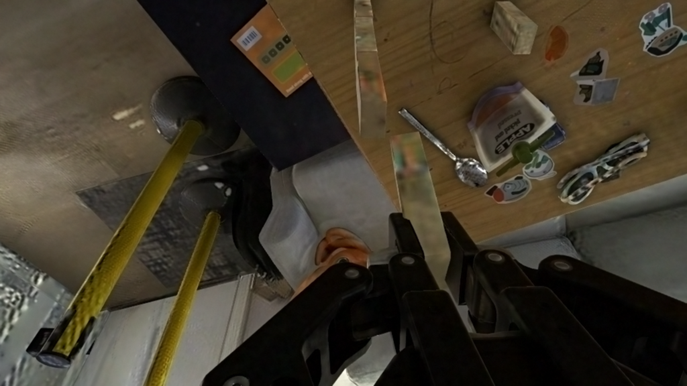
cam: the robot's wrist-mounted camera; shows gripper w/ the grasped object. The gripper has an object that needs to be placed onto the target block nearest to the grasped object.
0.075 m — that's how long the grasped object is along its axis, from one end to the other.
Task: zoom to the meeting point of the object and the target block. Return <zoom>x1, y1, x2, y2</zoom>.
<zoom>240, 70, 530, 360</zoom>
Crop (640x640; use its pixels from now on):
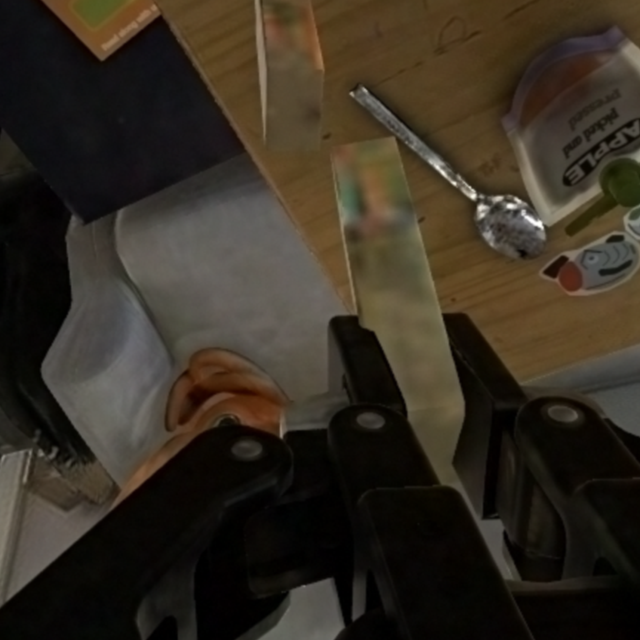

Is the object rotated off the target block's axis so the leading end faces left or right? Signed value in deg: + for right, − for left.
0

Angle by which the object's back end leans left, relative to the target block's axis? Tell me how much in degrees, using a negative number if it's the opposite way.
0

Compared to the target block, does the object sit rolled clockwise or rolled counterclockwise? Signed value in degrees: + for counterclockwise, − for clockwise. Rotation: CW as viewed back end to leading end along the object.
+10

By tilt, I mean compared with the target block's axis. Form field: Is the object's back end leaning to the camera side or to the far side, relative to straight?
The back end leans 4° to the far side.

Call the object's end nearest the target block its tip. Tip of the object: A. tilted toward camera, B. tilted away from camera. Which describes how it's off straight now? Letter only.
A

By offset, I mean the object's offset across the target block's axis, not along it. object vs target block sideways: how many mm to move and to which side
14.8 mm, left

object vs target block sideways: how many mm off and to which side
14.8 mm, right

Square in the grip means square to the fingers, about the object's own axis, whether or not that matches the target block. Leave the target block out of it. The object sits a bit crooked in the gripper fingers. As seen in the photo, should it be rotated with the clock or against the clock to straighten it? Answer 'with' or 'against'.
with

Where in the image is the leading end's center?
(366, 182)

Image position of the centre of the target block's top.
(294, 112)

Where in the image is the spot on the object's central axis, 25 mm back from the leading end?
(382, 254)

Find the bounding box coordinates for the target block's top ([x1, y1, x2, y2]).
[264, 68, 325, 152]

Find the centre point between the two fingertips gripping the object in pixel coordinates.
(394, 360)

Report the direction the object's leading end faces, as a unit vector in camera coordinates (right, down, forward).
[-0.02, -0.70, 0.71]

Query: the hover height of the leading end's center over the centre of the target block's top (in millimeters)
32.6

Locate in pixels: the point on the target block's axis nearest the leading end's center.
(302, 182)

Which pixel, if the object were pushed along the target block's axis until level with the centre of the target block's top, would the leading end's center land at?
(350, 112)

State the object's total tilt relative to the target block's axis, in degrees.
4
